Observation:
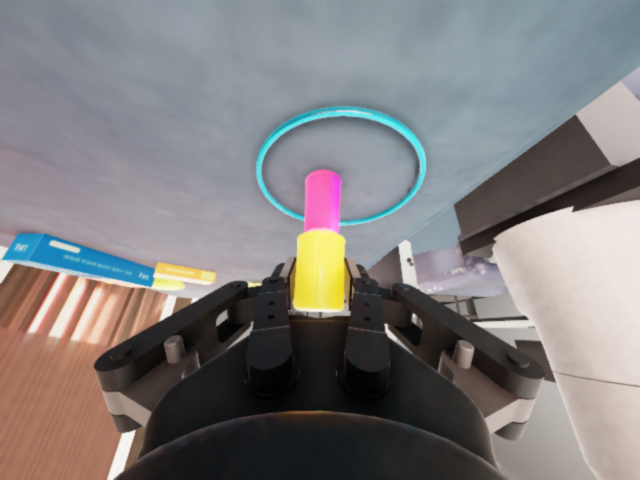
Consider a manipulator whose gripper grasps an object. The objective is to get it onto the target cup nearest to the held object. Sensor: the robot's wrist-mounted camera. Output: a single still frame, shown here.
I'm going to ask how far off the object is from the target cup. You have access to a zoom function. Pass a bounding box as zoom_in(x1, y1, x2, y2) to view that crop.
zoom_in(270, 210, 390, 330)
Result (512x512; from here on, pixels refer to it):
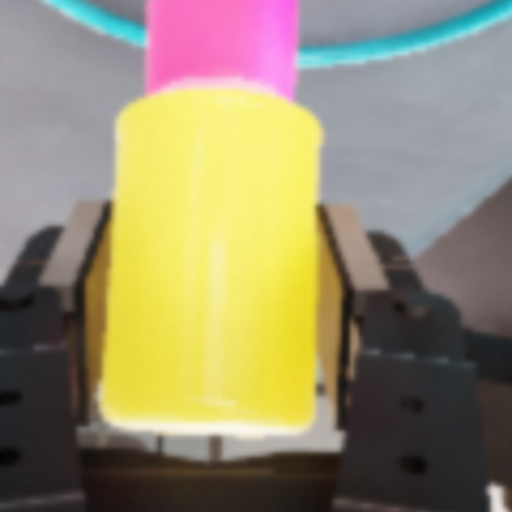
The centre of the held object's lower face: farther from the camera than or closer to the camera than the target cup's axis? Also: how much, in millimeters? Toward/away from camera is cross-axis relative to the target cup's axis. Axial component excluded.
Closer, 5 mm
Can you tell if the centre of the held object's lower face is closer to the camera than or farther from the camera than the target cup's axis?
Closer
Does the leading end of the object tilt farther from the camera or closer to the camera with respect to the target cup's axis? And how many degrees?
Closer, 1°
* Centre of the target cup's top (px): x=219, y=111
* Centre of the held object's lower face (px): x=218, y=131
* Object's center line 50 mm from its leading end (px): x=207, y=419
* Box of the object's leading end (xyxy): [116, 87, 320, 166]
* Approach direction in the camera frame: [0.03, -0.91, 0.40]
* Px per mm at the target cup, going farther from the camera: 2.2
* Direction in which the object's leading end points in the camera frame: [0.04, -0.92, 0.39]
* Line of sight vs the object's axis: 67°
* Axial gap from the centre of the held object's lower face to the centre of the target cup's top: 6 mm
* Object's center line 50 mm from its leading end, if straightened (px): x=207, y=419
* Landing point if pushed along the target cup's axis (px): x=219, y=101
